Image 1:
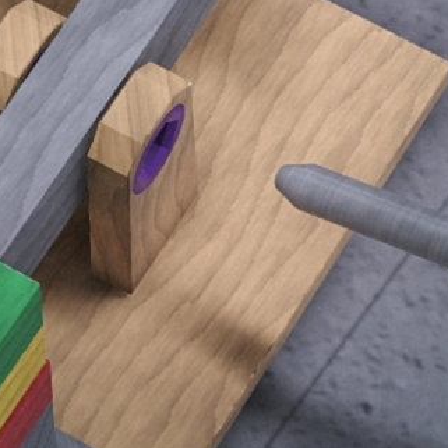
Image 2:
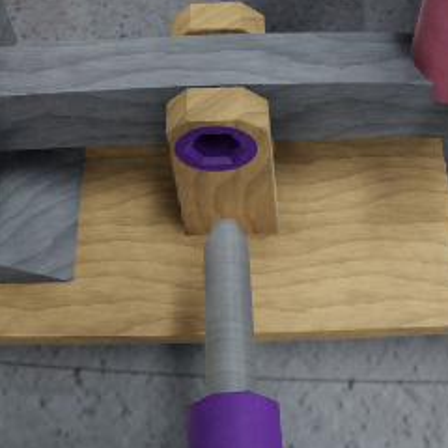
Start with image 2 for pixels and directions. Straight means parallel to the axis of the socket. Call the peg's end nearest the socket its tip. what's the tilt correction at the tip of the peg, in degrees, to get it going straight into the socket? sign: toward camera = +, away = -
+11.0°

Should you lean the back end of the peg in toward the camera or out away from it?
away

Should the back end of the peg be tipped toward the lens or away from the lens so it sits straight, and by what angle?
Away from the lens, 11.0°

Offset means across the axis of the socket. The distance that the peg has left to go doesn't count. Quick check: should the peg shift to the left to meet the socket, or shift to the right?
It should shift to the left.

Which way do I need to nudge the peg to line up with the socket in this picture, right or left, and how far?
Left, 2 mm

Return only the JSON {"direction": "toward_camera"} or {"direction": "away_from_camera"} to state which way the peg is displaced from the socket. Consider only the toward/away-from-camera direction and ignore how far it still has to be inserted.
{"direction": "toward_camera"}
